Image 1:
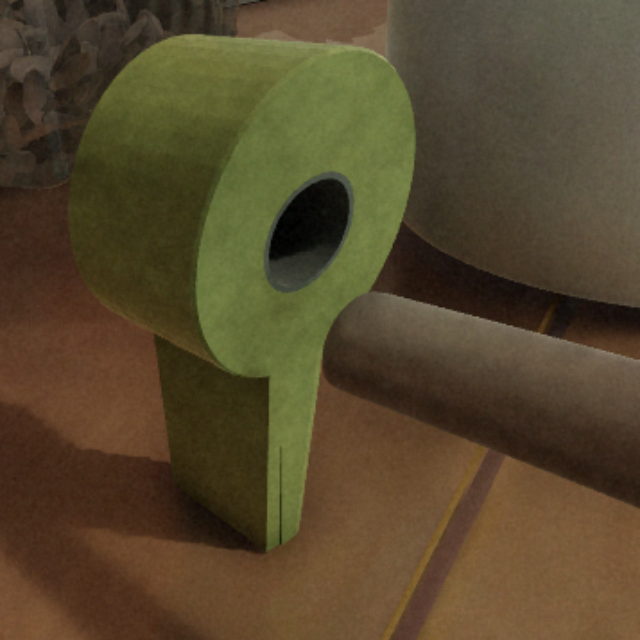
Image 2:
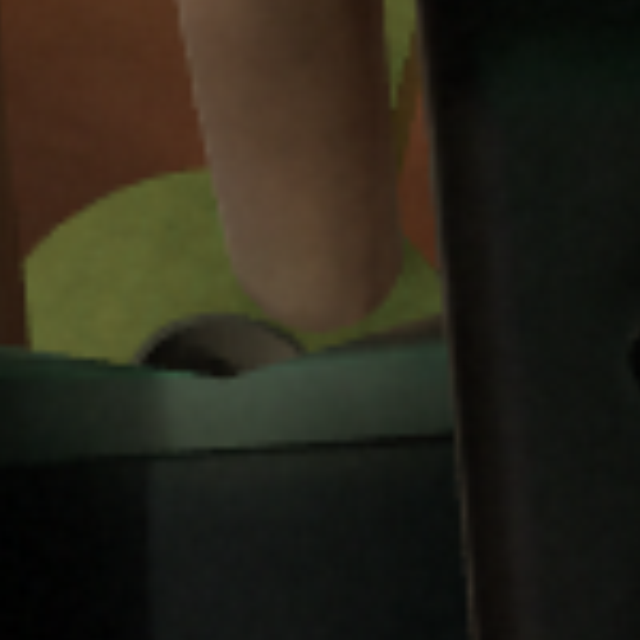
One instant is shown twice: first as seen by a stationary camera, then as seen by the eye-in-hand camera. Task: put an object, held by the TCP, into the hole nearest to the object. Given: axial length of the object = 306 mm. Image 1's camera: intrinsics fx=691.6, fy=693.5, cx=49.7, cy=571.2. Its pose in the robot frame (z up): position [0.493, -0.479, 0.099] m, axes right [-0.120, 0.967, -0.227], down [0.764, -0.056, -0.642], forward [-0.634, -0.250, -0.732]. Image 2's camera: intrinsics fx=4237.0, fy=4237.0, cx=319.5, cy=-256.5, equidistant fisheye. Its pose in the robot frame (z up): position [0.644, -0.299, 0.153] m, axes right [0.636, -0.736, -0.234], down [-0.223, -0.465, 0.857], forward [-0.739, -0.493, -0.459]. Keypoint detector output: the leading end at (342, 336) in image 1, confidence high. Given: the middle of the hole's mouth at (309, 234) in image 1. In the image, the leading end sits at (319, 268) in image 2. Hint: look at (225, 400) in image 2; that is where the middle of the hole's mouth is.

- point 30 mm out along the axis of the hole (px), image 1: (548, 307)
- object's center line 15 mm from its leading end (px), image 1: (460, 374)
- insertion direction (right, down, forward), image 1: [-0.53, -0.55, 0.65]
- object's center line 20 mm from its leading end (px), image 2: (301, 163)
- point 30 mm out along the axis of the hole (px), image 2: (222, 252)
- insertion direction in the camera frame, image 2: [-0.01, 0.47, 0.88]
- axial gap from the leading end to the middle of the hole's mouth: 10.4 mm
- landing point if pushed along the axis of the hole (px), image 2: (317, 318)
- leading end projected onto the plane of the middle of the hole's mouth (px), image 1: (278, 310)

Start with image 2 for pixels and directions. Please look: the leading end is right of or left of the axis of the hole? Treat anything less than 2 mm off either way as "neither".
right

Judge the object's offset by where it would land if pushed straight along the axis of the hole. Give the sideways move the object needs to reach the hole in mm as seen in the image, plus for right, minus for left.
-6.7 mm

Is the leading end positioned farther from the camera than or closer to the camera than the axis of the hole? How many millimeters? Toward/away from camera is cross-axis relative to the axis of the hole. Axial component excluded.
6.4 mm farther

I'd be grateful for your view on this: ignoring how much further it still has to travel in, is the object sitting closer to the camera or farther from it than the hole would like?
farther

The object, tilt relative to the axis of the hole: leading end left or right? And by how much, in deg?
4 degrees right

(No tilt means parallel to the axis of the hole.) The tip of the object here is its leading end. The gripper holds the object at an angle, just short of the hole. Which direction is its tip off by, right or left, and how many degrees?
Right, 4 degrees
